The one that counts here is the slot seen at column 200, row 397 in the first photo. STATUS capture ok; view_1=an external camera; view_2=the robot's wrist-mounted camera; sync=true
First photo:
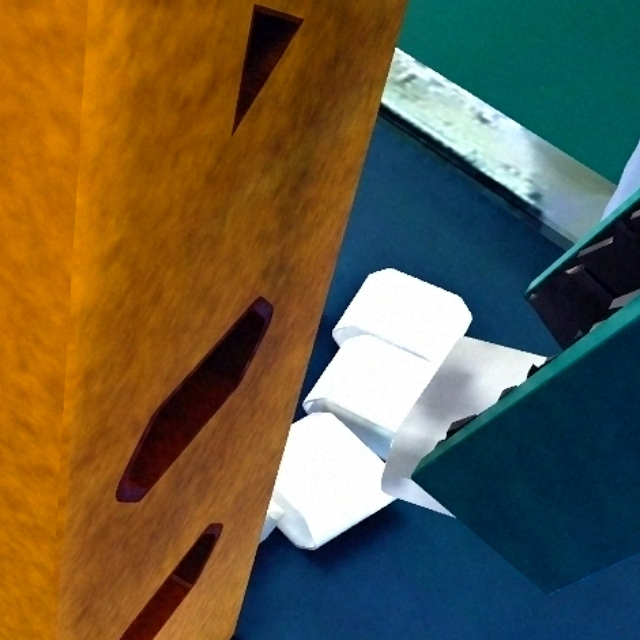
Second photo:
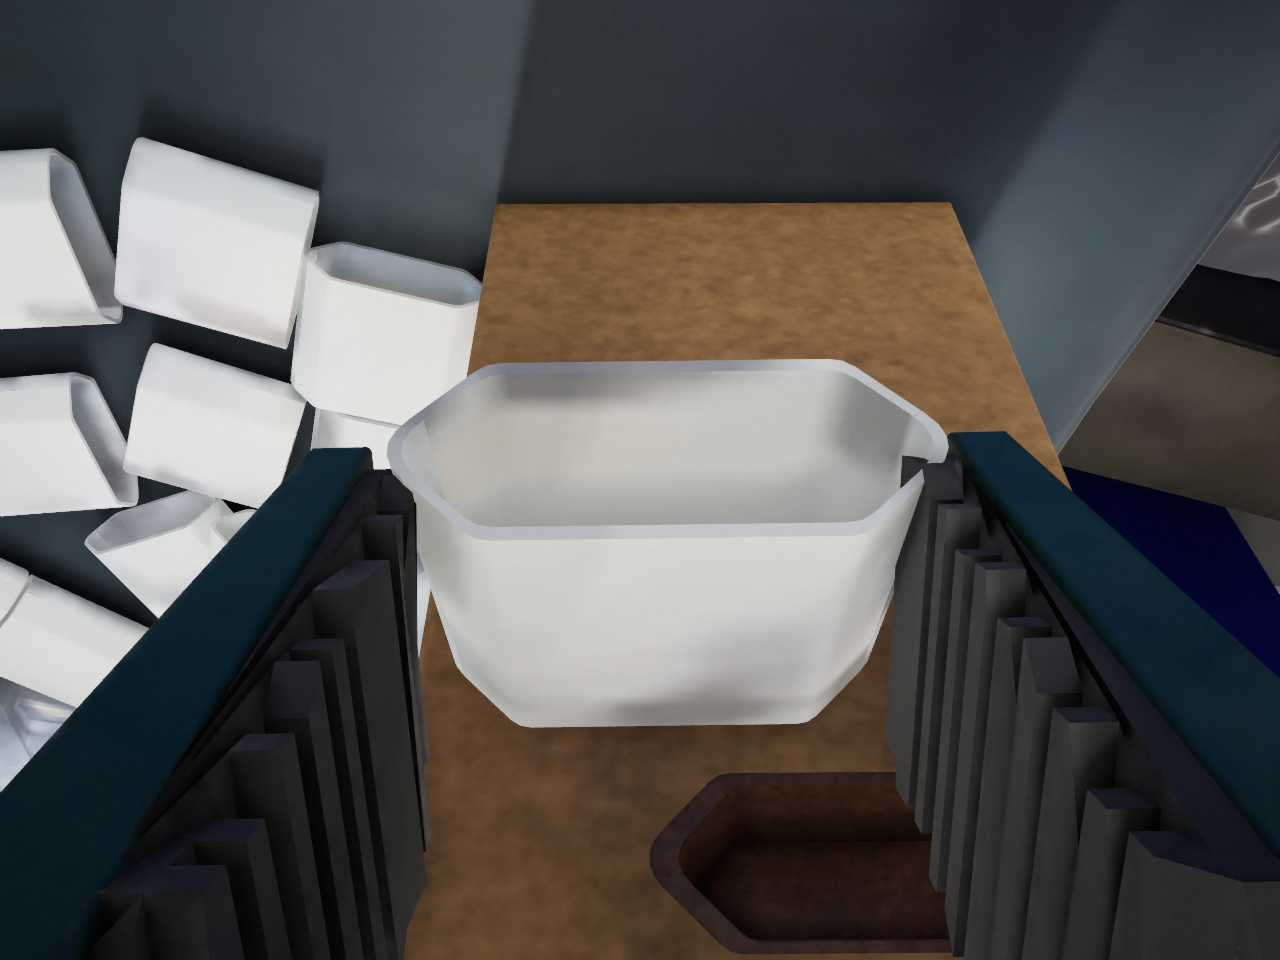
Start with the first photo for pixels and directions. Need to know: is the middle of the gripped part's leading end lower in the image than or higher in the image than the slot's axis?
higher

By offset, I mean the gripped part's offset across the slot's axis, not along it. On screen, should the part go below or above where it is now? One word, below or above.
below

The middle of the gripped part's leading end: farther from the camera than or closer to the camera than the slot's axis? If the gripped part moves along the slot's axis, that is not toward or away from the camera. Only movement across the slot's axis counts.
farther

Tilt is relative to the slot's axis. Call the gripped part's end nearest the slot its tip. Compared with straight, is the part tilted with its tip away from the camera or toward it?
It's tilted with its tip away from the camera.

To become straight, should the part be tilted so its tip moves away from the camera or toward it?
It should be tilted so its tip moves toward the camera.

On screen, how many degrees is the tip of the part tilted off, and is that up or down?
10°, down

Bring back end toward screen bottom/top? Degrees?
Toward screen bottom, 10°
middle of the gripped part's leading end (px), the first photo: (427, 412)
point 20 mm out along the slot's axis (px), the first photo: (318, 461)
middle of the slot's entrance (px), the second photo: (872, 856)
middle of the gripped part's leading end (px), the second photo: (661, 653)
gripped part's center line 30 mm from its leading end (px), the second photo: (667, 455)
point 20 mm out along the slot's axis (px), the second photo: (903, 740)
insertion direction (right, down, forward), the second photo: [0.00, 0.74, 0.67]
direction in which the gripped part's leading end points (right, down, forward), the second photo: [0.00, 0.55, 0.84]
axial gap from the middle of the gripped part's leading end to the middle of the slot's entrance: 28.5 mm
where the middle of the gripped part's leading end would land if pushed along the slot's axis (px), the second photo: (658, 831)
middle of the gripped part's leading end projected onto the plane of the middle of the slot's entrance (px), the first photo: (266, 331)

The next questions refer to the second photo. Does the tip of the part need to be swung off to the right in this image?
Yes.

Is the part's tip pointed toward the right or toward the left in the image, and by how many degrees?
Toward the left, 3°
